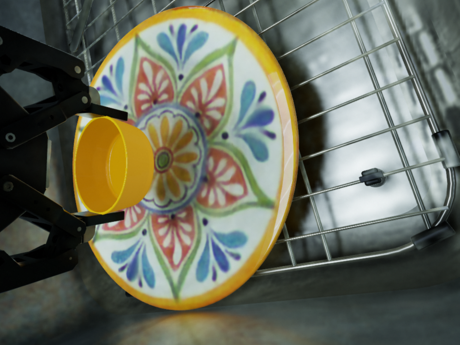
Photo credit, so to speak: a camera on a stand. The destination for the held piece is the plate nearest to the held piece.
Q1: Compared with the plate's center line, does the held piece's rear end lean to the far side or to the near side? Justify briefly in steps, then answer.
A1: If it were straight, the held piece would be seen about 50° from end-on
It's seen about 55° from end-on
Its rear end leans 55 - 50 = 5° to the far side, so its leading end points to the near side
Answer: far side
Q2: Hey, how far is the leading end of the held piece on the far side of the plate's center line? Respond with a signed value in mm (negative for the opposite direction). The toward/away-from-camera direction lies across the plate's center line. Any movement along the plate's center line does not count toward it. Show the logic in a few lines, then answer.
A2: Leading end at (130, 166), plate at (152, 153)
Gap along the axis ≈ 29.1 mm
Pushed straight in, it lands at (155, 167)
Its miss has a component of 4.0 px to the near side
Scale that way ≈ 0.78 px/mm
Offset = 4.0 / 0.78 = 5.1 mm
Answer: -5.1
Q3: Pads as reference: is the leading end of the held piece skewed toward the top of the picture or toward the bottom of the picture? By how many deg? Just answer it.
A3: 0°
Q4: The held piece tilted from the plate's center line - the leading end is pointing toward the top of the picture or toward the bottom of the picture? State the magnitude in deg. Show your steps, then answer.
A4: Leading end at (130, 166)
20 mm back along its center line: (108, 165)
If it were straight, that would be at (109, 165)
The difference has a component of 0.3 px toward the bottom of the picture
At about 1.29 px/mm, that's 0.3 / 1.29 = 0.2 mm
Its rear end leans asin(0.2 / 20) = 1° that way, so its leading end points toward the top of the picture
Answer: 1° up
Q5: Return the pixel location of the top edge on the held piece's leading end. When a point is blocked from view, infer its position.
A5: (132, 127)
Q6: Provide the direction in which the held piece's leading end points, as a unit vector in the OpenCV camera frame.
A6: [0.62, 0.03, 0.78]
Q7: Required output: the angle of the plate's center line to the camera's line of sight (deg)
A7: 46
